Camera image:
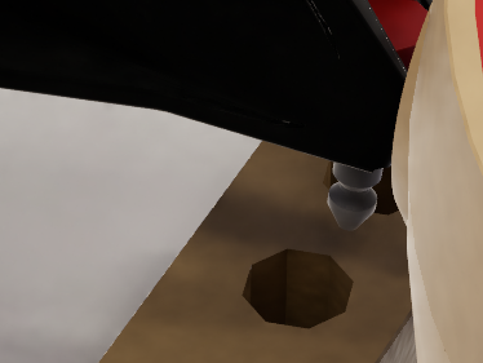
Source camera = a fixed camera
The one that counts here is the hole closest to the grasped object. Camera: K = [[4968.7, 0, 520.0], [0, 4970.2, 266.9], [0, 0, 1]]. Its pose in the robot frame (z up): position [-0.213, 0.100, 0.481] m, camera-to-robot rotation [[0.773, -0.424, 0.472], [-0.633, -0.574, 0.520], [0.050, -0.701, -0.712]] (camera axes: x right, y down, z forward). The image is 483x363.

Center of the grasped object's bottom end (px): (347, 226)
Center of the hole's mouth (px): (298, 288)
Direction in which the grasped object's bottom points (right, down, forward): [-0.16, 0.78, 0.60]
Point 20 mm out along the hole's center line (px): (301, 174)
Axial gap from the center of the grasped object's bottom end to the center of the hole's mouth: 11.9 mm
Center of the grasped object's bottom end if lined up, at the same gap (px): (299, 221)
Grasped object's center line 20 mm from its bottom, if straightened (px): (351, 108)
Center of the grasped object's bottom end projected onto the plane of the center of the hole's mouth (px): (345, 293)
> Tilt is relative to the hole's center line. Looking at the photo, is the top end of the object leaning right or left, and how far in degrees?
Right, 7°
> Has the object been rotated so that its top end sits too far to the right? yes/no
yes
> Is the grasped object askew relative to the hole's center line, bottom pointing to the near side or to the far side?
Near side
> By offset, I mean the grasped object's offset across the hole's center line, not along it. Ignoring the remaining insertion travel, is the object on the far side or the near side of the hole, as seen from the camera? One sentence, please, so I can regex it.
It is on the near side.
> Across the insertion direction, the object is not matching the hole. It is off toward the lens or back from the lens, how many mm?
Toward the lens, 0.6 mm.
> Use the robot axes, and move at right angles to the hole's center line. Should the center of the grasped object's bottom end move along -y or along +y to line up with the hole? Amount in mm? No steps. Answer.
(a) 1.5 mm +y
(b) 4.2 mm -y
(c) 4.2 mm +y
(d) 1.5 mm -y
c
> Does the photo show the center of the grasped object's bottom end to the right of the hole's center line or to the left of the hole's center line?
Right
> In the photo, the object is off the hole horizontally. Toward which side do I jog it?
The left side
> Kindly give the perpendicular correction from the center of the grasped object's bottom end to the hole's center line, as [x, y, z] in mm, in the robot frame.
[-4.2, 4.2, 0.0]
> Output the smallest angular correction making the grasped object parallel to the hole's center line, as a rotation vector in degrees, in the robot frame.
[2, -10, 0]
